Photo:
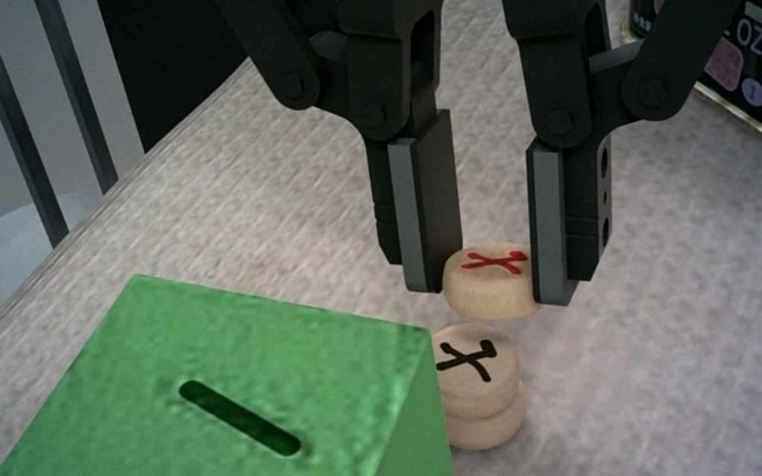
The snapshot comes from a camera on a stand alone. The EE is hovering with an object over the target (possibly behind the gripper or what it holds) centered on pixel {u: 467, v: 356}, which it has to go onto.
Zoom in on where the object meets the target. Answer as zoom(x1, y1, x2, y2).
zoom(360, 170, 640, 450)
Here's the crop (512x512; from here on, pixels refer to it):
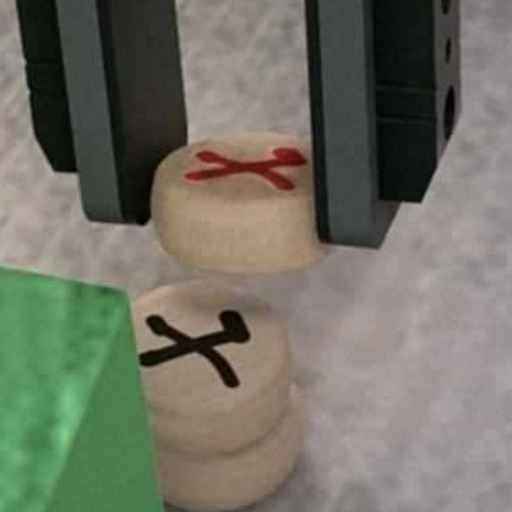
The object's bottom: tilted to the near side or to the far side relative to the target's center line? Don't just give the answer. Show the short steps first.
Bottom at [252, 239]
10 mm back along its center line: [249, 165]
If it were straight, that would be at [248, 181]
The difference has a component of 19.5 px to the far side
At about 5.59 px/mm, that's 19.5 / 5.59 = 3.5 mm
Its tail end leans asin(3.5 / 10) = 20° that way, so its bottom points to the near side
=> near side
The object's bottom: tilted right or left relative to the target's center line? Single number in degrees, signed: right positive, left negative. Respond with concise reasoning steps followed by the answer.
Bottom at [252, 239]
10 mm back along its center line: [249, 165]
If it were straight, that would be at [248, 181]
The difference has a component of 2.1 px right
At about 8.2 px/mm, that's 2.1 / 8.2 = 0.3 mm
Its tail end leans asin(0.3 / 10) = 2° that way, so its bottom points left
=> -2
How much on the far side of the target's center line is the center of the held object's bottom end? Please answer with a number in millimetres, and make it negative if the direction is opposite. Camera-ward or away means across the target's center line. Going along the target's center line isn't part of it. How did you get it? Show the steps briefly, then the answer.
Bottom at [252, 239], target at [196, 340]
Gap along the axis ≈ 16.1 mm
Pushed straight on, it lands at [257, 327]
Its miss has a component of 9.2 px to the far side
Scale that way ≈ 5.71 px/mm
Offset = 9.2 / 5.71 = 1.6 mm
=> 1.6
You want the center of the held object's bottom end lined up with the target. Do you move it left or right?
left
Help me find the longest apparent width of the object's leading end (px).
190 px
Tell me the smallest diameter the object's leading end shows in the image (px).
79 px
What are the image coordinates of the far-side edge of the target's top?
[192, 275]
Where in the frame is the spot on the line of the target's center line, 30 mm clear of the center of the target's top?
[180, 172]
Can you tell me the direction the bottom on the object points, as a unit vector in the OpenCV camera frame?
[0.08, 0.93, 0.36]
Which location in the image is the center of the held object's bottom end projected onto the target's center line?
[188, 253]
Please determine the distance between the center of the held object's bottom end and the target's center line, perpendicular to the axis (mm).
8.2 mm
